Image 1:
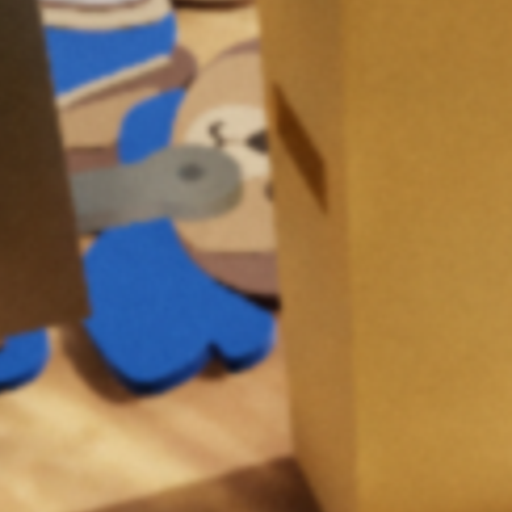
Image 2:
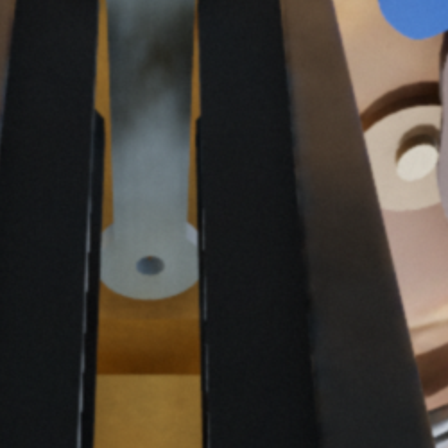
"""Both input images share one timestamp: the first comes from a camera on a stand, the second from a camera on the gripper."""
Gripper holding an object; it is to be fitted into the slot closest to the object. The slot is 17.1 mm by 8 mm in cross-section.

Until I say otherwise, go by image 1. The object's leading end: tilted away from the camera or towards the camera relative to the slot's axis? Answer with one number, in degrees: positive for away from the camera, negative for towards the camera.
1
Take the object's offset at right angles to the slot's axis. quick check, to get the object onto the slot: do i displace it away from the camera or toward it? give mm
toward the camera, 1 mm
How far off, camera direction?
1 mm too far from the camera.
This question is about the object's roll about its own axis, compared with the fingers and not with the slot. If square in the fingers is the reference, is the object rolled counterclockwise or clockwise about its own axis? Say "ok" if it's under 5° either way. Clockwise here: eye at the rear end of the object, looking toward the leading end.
ok
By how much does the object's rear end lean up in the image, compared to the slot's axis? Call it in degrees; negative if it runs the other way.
1
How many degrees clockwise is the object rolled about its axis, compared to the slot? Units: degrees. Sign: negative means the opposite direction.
-2
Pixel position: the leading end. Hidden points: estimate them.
(240, 173)
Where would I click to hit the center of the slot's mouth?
(300, 148)
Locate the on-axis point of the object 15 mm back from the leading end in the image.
(111, 197)
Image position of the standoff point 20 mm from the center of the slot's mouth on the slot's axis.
(130, 182)
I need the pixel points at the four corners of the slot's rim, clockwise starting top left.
(273, 77), (324, 162), (327, 219), (277, 134)
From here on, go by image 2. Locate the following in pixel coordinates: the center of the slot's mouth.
(147, 346)
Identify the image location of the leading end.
(149, 290)
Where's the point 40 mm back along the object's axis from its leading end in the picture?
(150, 17)
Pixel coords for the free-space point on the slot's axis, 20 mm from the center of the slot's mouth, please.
(147, 226)
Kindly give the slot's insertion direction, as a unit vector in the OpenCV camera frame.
[-0.01, 0.73, 0.68]
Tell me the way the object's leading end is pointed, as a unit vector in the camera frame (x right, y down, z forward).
[-0.01, 0.71, 0.70]
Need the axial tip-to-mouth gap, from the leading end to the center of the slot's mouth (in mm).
7 mm
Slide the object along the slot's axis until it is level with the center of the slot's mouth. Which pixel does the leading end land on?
(149, 332)
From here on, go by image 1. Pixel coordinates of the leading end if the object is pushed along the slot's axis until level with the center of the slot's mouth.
(300, 160)
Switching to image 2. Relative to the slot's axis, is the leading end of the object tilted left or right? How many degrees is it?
0°
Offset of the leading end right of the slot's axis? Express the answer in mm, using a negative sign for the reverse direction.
0
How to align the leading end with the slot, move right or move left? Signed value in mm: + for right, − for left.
0
